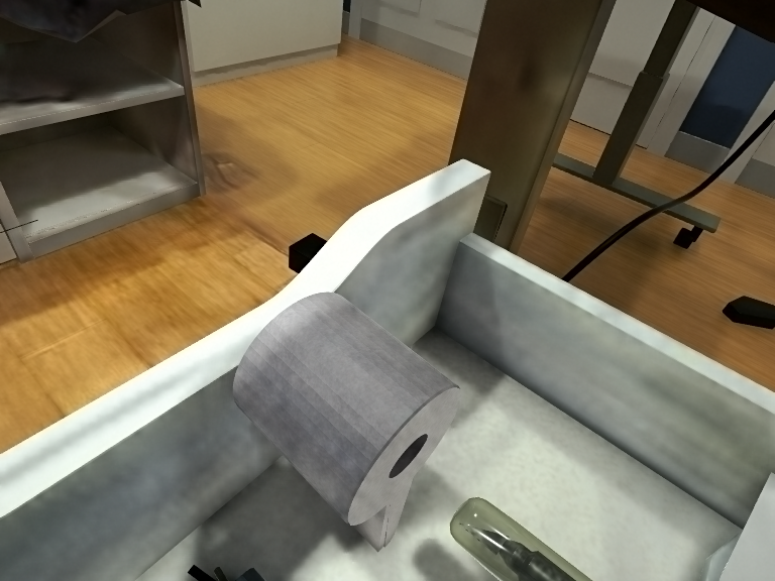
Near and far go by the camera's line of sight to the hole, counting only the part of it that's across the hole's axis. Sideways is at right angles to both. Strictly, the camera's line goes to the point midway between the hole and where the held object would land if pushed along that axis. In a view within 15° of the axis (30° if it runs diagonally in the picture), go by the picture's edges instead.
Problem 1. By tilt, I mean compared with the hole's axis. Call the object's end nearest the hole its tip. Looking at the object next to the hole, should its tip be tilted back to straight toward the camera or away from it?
Its tip should be tilted back toward the camera.

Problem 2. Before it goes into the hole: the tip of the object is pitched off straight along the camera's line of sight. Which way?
Away from the lens

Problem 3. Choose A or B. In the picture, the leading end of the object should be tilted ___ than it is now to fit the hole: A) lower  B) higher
B

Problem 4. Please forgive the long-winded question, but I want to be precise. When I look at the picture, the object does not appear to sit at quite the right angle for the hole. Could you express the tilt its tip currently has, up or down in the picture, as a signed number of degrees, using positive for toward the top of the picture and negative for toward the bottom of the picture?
-3°

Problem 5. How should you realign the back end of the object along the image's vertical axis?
Tilt it down

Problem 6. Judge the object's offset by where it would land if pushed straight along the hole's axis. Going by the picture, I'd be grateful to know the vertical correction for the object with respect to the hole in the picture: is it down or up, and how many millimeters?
Up, 2 mm

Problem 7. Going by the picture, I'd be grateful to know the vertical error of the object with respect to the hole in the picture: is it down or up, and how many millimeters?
Down, 2 mm

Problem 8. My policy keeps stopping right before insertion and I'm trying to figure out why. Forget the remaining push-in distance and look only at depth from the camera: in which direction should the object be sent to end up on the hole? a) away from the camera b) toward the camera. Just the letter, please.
a

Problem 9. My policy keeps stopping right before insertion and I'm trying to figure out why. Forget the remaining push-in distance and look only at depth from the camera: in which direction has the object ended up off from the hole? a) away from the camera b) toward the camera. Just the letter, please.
b

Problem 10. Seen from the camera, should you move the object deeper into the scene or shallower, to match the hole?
Deeper
